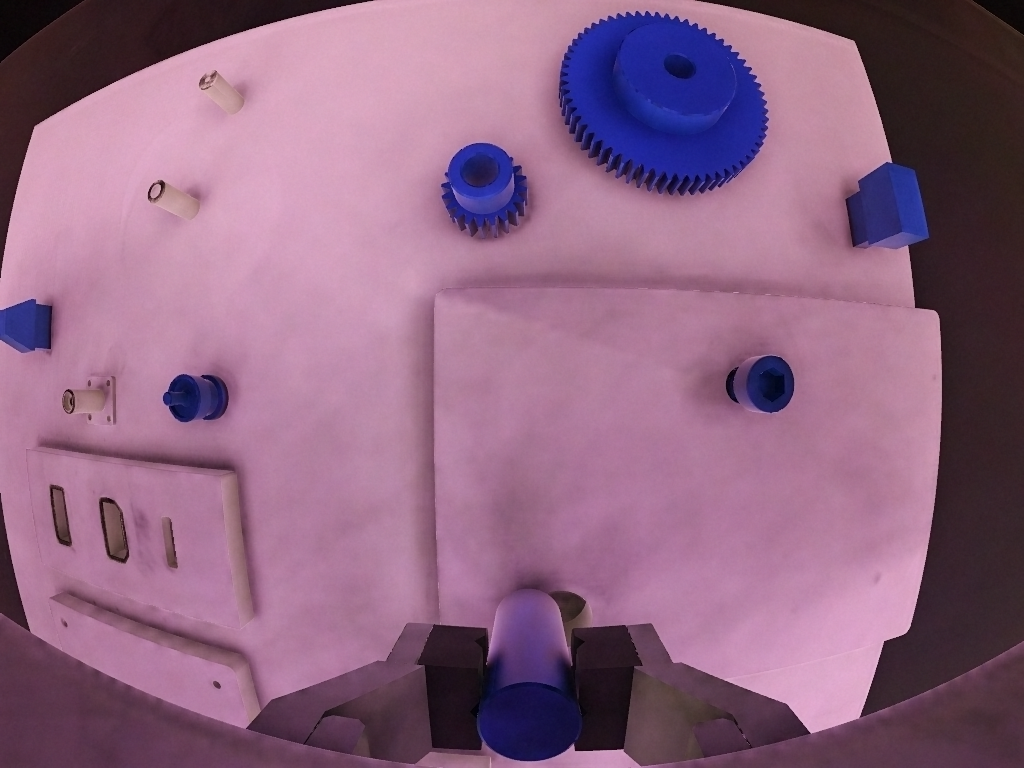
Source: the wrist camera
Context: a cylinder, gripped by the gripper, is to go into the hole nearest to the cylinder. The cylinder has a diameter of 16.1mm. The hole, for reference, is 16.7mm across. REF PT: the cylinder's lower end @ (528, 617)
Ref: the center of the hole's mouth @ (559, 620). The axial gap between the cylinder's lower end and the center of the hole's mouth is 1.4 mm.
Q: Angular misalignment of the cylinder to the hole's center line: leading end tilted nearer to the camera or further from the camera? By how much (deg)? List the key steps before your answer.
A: If it were straight, the cylinder would be seen about 28° from end-on
It's seen about 21° from end-on
Its tail end leans 28 - 21 = 7° nearer to the camera, so its leading end points further from the camera
Answer: further, 7 degrees
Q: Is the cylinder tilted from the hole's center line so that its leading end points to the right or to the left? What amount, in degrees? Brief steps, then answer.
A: Leading end at (528, 617)
30 mm back along its center line: (528, 672)
If it were straight, that would be at (527, 687)
The difference has a component of 2.1 px to the right
At about 5.32 px/mm, that's 2.1 / 5.32 = 0.4 mm
Its tail end leans asin(0.4 / 30) = 1° that way, so its leading end points to the left
Answer: left, 1 degree
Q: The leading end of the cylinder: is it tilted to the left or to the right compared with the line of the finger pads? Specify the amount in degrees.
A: left, 1 degree
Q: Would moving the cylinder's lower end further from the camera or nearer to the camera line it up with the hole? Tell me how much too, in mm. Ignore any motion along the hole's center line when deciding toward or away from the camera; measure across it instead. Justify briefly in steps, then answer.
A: Leading end at (528, 617), hole at (559, 620)
Gap along the axis ≈ 1.4 mm
Pushed straight in, it lands at (528, 615)
Its miss has a component of 7.2 px nearer to the camera
Scale that way ≈ 3.41 px/mm
Offset = 7.2 / 3.41 = 2.1 mm
Answer: further, 2.1 mm
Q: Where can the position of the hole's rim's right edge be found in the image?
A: (592, 617)
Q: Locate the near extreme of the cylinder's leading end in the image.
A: (526, 587)
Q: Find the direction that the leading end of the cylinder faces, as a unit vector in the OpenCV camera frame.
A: [0.03, 0.12, 0.99]
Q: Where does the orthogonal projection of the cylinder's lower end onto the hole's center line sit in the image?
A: (559, 623)
